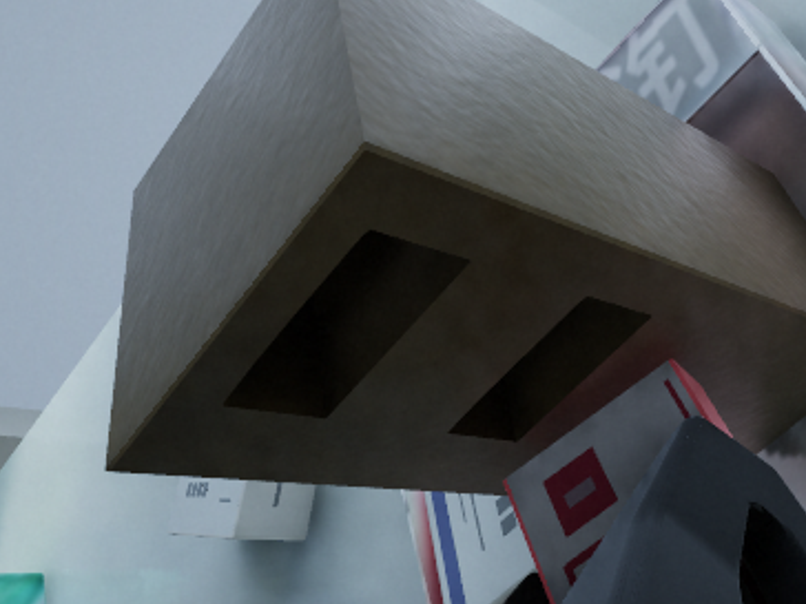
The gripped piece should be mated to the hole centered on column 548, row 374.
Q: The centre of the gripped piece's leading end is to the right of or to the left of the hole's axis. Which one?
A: right
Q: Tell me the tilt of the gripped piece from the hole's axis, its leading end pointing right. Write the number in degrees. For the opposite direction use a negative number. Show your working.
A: Leading end at (604, 429)
10 mm back along its center line: (633, 488)
If it were straight, that would be at (626, 492)
The difference has a component of 8.0 px right
At about 7.22 px/mm, that's 8.0 / 7.22 = 1.1 mm
Its tail end leans asin(1.1 / 10) = 6° that way, so its leading end points left
Answer: -6
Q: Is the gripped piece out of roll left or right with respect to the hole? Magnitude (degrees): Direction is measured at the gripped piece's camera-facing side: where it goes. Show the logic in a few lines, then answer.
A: Across its leading end, its midline runs from (522, 489) to (685, 370)
Matched to the hole, that would run from (544, 492) to (668, 362)
So it's rolled about 20° right
Answer: right, 20 degrees
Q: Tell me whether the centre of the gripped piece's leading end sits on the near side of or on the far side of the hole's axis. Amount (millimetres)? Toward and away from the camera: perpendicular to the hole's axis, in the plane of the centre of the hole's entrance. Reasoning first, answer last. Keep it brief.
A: Leading end at (604, 429), hole at (548, 374)
Gap along the axis ≈ 4.2 mm
Pushed straight in, it lands at (595, 405)
Its miss has a component of 45.2 px to the far side
Scale that way ≈ 3.47 px/mm
Offset = 45.2 / 3.47 = 13.0 mm
Answer: far side, 13.0 mm
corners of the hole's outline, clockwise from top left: (445, 433), (585, 295), (652, 315), (517, 441)
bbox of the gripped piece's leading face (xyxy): [501, 356, 699, 496]
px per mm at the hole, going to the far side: 3.8
